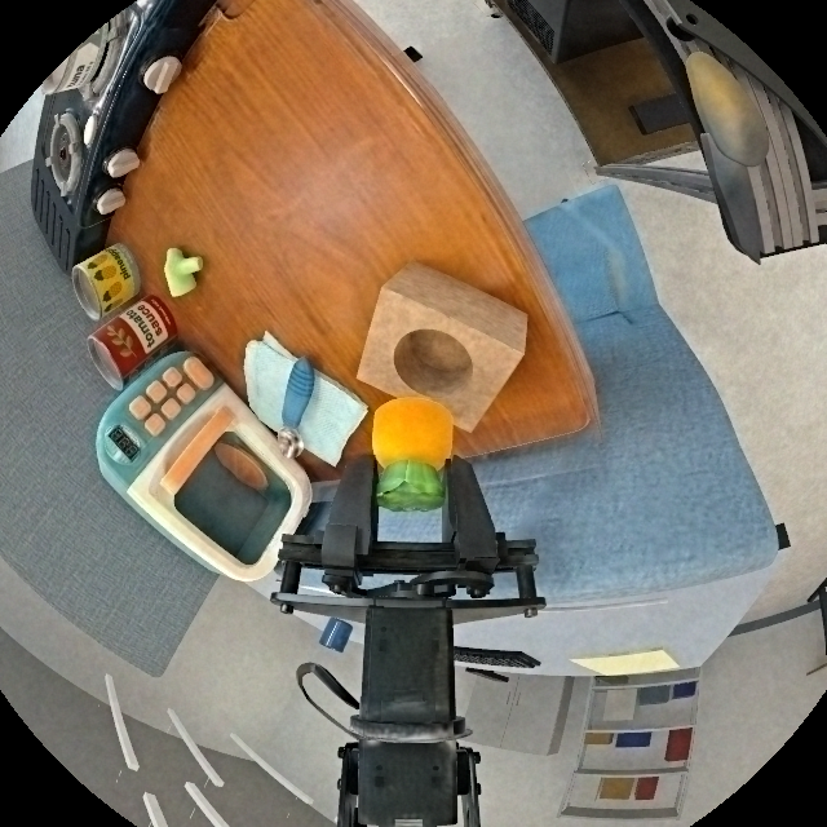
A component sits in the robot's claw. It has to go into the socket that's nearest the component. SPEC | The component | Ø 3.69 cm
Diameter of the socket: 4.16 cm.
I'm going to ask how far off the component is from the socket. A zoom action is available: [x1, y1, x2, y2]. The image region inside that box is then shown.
[240, 260, 510, 530]
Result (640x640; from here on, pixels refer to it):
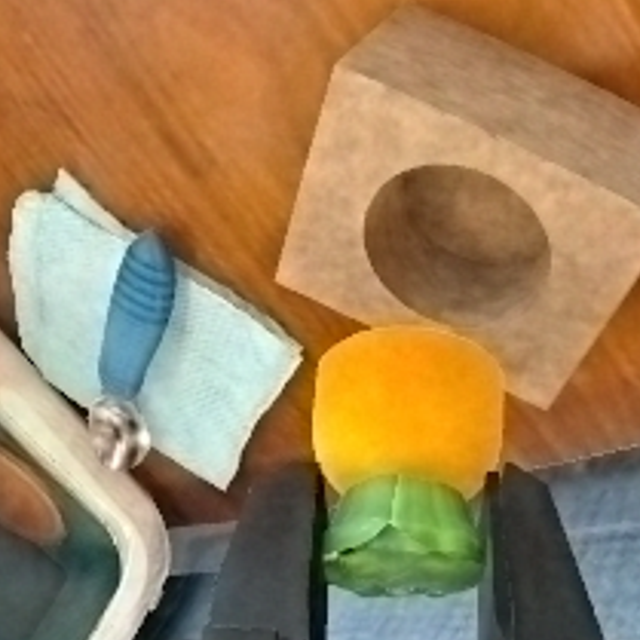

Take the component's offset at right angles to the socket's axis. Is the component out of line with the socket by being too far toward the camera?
No

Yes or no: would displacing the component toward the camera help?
Yes

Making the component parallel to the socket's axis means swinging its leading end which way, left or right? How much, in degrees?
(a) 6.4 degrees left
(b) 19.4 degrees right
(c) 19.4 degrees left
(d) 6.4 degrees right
b

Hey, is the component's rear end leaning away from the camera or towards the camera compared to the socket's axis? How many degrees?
away, 12.6 degrees

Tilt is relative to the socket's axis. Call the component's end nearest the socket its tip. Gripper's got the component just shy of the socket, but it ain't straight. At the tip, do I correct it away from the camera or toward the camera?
Away
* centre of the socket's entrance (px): (454, 251)
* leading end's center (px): (410, 372)
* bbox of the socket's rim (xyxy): [363, 163, 551, 328]
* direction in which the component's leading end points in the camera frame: [0.05, -0.87, 0.50]
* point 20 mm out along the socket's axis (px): (427, 306)
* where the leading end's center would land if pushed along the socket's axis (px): (446, 297)
